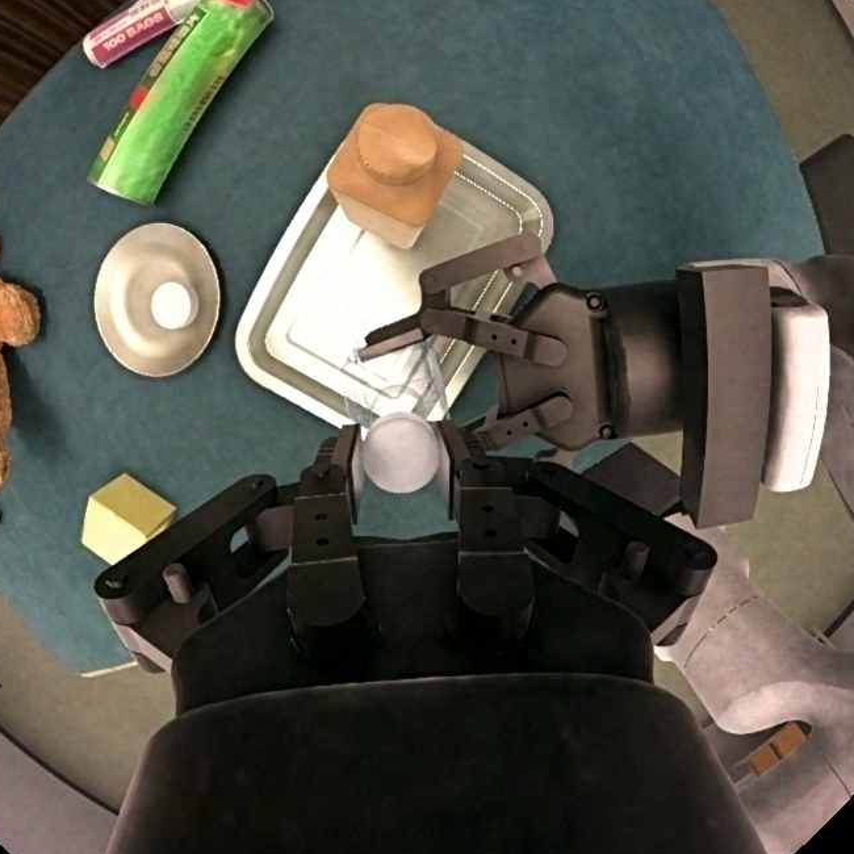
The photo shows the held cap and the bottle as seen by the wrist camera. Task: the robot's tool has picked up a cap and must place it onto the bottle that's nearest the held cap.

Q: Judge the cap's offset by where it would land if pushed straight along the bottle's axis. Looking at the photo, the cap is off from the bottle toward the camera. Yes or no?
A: No
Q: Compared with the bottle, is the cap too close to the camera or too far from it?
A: Too far
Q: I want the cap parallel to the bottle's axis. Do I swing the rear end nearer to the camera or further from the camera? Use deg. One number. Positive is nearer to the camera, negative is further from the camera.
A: -8.1
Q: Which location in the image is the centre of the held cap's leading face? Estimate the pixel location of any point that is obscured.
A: (400, 446)
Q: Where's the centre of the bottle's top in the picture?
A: (397, 409)
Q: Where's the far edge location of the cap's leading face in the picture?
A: (403, 481)
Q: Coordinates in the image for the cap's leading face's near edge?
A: (396, 410)
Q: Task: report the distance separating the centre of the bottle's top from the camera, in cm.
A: 18.8 cm
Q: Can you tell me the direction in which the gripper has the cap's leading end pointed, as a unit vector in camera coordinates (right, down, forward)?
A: [-0.03, -0.12, 0.99]
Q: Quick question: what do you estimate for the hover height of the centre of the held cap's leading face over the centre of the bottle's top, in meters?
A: 0.0257
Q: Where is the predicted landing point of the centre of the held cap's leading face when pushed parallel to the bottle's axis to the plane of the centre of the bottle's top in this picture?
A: (398, 426)
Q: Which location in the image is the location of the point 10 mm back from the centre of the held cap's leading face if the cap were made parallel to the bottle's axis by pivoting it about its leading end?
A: (401, 456)
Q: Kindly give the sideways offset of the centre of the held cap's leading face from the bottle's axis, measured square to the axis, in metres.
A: 0.0082
